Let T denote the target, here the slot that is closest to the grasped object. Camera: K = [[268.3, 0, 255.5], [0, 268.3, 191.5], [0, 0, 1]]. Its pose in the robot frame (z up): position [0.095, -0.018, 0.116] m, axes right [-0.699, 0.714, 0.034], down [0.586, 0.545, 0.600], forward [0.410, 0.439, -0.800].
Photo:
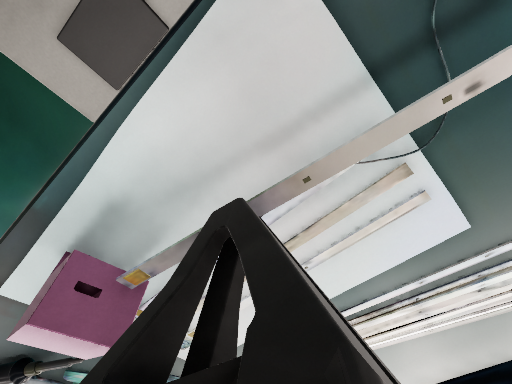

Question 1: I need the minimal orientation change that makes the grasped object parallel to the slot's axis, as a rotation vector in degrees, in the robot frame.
[3, 17, 12]
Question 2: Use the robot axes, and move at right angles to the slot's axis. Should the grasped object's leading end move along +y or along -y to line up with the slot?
-y
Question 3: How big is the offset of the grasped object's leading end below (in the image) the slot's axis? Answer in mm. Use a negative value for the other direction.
1.0
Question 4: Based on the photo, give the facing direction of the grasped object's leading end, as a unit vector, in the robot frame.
[0.97, -0.22, 0.07]
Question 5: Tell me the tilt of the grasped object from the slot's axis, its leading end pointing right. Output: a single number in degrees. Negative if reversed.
-15.1
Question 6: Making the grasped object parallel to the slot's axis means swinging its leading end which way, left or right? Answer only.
Right
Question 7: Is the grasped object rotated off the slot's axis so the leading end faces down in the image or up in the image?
Down
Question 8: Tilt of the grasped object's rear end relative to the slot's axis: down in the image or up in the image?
Up
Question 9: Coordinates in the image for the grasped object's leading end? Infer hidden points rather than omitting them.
[124, 283]
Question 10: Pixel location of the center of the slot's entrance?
[88, 289]
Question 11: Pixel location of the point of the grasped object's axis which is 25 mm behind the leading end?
[165, 259]
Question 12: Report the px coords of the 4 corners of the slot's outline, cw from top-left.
[78, 280], [102, 289], [97, 298], [72, 289]
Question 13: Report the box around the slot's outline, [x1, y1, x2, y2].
[72, 280, 102, 298]
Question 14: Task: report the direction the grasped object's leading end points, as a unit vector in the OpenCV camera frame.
[-0.83, 0.49, 0.25]
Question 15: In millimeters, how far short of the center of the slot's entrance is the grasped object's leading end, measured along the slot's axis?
24.4 mm
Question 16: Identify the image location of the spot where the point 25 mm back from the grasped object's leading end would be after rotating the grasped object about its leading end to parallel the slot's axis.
[149, 268]
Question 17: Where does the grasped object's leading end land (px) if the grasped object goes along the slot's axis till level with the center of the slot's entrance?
[104, 295]
